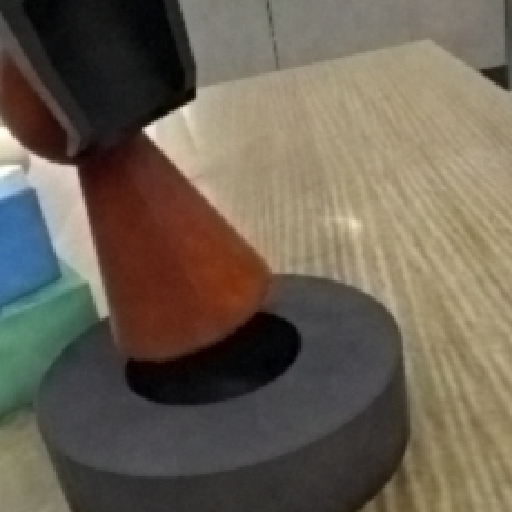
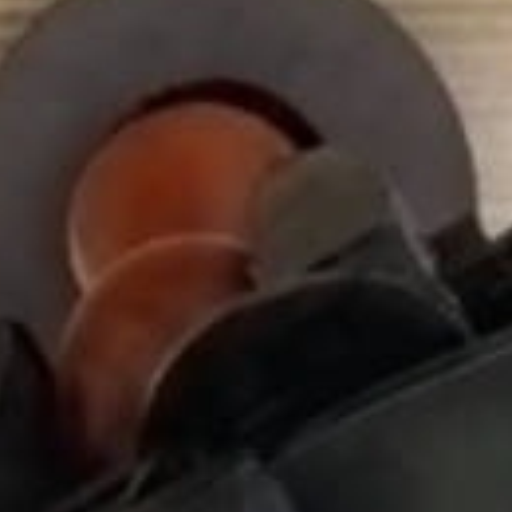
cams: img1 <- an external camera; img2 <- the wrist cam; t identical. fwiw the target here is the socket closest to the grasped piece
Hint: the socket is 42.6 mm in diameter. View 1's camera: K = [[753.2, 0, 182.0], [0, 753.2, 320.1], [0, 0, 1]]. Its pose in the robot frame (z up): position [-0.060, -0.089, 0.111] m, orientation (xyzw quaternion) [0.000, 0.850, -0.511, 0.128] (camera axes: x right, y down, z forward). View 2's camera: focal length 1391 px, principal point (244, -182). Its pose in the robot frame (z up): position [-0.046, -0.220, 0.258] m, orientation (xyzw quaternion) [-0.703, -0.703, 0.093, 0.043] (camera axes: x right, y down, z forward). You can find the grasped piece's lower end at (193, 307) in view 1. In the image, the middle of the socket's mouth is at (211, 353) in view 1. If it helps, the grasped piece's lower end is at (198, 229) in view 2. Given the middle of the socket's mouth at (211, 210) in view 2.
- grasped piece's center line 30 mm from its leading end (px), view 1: (135, 197)
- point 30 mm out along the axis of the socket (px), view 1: (184, 237)
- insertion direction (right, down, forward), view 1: [0.22, 0.87, 0.45]
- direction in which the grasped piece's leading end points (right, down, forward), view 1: [0.42, 0.77, 0.47]
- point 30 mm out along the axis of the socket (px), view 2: (192, 228)
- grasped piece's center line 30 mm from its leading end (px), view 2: (197, 298)
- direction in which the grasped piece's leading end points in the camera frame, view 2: [-0.03, -0.01, 1.00]
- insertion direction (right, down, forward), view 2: [0.07, 0.19, 0.98]
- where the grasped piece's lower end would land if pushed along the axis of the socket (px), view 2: (206, 221)
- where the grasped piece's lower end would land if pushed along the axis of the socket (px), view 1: (204, 352)

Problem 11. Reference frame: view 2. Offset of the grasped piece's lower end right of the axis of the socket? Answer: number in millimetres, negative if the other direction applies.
-0.9

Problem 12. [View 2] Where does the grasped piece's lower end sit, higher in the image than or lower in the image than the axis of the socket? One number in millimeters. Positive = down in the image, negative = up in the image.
1.8

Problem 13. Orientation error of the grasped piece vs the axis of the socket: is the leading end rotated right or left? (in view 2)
left

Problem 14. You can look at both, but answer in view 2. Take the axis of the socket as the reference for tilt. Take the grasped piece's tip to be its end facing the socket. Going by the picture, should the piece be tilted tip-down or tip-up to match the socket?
tip-down

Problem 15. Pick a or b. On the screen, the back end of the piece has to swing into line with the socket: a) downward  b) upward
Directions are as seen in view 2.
b
